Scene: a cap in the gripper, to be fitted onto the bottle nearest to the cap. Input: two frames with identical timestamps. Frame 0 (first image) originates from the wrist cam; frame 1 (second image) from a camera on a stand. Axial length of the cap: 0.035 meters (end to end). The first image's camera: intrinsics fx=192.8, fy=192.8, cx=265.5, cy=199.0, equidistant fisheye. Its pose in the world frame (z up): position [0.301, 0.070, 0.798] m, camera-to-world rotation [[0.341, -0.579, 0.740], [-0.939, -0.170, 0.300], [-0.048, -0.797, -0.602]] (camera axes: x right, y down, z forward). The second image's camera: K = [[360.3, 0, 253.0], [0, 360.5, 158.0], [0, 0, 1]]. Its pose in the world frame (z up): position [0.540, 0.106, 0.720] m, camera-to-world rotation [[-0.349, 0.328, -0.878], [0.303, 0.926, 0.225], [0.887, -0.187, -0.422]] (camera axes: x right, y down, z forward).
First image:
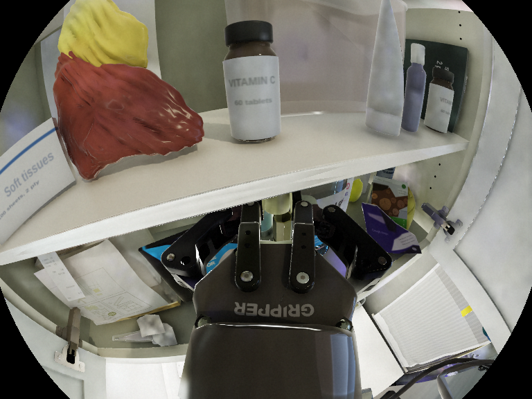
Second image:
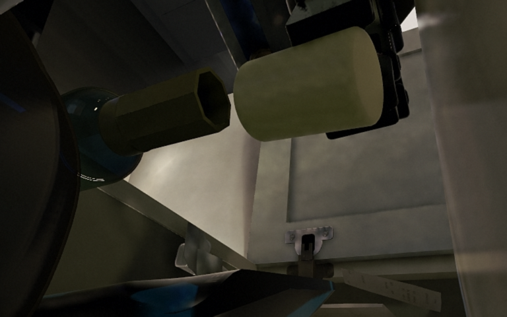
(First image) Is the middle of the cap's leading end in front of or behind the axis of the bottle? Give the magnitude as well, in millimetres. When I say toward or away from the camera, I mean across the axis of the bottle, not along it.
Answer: 2 mm in front
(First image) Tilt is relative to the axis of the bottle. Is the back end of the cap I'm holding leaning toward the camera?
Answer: No.
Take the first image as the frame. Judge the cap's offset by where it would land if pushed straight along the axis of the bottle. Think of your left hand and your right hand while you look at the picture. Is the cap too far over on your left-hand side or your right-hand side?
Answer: It's too far over on the left-hand side.
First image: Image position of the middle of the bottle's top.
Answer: (282, 216)
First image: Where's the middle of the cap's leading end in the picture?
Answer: (277, 208)
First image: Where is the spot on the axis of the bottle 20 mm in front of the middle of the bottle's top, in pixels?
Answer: (282, 200)
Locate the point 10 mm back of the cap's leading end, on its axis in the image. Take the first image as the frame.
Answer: (277, 199)
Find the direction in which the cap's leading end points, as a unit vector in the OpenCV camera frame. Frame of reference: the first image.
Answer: [0.01, 0.90, 0.43]
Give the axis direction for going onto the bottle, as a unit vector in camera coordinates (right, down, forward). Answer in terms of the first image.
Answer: [0.05, 0.80, 0.60]
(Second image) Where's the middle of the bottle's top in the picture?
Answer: (214, 98)
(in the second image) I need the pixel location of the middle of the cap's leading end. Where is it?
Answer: (257, 102)
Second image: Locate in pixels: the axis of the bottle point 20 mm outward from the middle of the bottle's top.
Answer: (273, 80)
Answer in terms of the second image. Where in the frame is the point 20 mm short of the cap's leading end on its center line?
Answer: (317, 89)
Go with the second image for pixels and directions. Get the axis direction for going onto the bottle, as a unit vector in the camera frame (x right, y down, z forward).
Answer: [-0.89, 0.19, 0.42]
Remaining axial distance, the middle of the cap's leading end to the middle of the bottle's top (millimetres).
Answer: 12 mm
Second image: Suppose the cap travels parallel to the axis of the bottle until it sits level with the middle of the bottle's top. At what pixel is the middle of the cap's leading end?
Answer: (224, 111)
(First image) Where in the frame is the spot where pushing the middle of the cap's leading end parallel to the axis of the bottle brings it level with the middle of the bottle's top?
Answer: (277, 217)
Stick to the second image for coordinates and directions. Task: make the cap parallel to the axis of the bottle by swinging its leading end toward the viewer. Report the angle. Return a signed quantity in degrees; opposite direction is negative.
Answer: 11
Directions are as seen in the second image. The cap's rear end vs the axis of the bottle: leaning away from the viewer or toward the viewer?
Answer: toward
